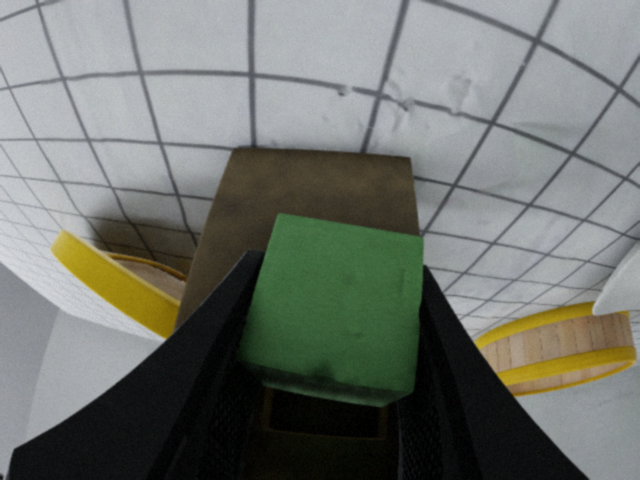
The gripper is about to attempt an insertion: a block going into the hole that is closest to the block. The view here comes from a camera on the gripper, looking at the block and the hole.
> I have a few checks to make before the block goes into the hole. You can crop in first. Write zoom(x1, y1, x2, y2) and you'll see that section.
zoom(160, 160, 480, 480)
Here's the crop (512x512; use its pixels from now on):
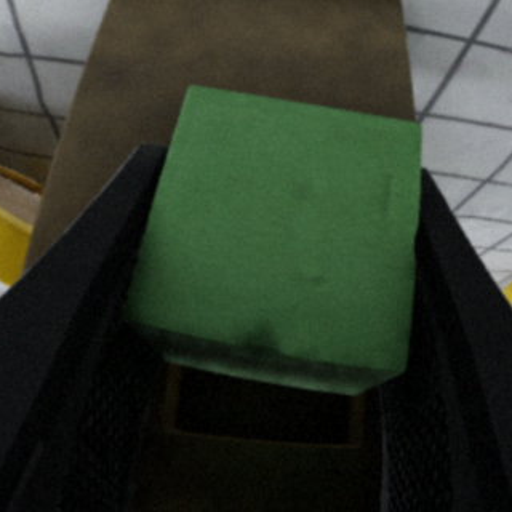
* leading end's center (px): (277, 287)
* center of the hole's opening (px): (269, 343)
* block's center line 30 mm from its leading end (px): (287, 221)
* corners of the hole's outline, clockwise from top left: (186, 241), (368, 255), (362, 447), (159, 431)
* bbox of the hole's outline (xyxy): [159, 241, 368, 447]
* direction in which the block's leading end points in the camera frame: [0.00, 0.56, 0.83]
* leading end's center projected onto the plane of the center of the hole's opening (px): (277, 288)
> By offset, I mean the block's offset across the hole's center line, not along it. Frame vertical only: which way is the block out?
Toward the top
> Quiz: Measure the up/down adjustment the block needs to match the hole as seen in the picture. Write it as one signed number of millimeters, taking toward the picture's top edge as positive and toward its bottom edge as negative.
-10 mm
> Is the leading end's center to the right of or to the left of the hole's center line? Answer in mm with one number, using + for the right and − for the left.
2
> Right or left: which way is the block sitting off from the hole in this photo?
right
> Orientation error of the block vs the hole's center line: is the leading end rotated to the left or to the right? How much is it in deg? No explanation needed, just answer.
left, 0.6°
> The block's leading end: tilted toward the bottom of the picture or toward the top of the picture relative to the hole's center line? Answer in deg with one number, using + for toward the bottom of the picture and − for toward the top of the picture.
1.1
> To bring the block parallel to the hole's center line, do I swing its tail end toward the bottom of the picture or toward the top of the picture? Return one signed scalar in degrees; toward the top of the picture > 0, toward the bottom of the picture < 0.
-1.1
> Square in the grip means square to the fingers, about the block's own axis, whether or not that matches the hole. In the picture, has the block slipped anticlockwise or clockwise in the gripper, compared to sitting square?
clockwise
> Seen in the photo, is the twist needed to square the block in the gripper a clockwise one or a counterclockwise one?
It's a counterclockwise twist.
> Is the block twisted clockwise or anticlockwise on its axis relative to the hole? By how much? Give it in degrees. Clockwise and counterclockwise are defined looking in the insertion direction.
clockwise, 5.5°
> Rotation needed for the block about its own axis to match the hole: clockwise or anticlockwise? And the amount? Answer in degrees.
anticlockwise, 5.5°
